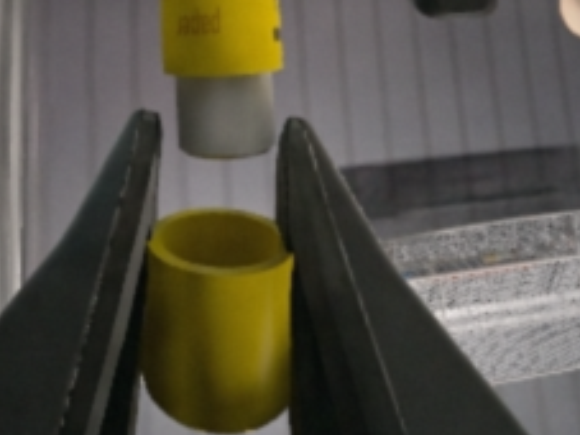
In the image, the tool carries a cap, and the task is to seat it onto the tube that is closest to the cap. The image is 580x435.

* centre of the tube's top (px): (227, 148)
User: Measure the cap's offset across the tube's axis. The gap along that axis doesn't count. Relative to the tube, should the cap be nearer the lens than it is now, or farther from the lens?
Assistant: Farther
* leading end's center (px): (220, 237)
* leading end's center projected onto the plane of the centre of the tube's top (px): (216, 165)
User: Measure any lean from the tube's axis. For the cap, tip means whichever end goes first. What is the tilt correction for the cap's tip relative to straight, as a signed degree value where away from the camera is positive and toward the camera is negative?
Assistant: +2°
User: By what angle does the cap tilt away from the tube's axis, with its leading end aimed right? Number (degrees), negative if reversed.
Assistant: 4
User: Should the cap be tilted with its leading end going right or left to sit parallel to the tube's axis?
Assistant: left
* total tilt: 4 deg
